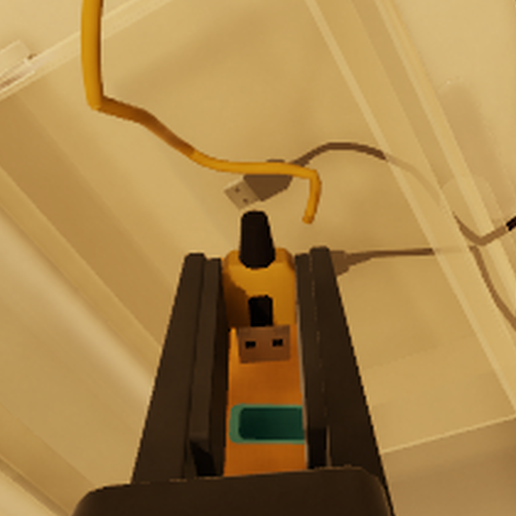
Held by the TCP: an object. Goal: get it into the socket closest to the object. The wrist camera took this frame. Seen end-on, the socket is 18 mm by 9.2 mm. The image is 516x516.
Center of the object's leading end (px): (265, 355)
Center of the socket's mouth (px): (276, 423)
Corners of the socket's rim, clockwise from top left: (239, 407), (312, 408), (315, 439), (238, 439)
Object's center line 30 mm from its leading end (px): (257, 253)
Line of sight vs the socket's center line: 38.3°
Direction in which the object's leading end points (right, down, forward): [-0.01, 0.81, 0.59]
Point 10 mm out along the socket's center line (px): (279, 395)
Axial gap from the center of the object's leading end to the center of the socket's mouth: 16.2 mm

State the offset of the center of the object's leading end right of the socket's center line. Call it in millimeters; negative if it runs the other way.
-4.2

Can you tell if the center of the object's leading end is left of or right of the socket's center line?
Left

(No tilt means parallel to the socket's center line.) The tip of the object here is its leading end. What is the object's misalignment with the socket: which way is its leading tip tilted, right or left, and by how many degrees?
Right, 6.3 degrees

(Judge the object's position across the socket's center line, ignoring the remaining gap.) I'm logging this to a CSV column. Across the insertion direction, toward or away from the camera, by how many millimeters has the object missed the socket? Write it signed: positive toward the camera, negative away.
-6.2
